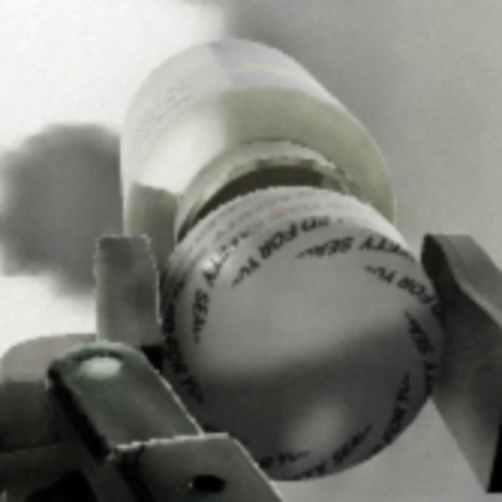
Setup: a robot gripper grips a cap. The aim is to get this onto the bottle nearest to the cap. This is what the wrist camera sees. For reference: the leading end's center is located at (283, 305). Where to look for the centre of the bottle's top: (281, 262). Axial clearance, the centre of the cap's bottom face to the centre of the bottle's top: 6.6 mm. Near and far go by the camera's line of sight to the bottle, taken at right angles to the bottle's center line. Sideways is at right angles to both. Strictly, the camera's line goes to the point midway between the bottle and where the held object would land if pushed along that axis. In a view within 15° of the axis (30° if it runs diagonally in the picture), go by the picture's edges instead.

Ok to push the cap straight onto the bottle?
No. Swing the cap's back end 4° toward the viewer, pivoting on its leading end. Move the cap 2.3 mm to the right and 3.8 mm toward the viewer. Then push it straight on.

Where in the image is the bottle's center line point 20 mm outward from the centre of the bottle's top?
(302, 309)

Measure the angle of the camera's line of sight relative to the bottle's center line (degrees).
20°

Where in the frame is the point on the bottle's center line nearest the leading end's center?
(287, 277)

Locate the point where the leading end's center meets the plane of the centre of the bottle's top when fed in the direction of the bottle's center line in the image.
(276, 290)
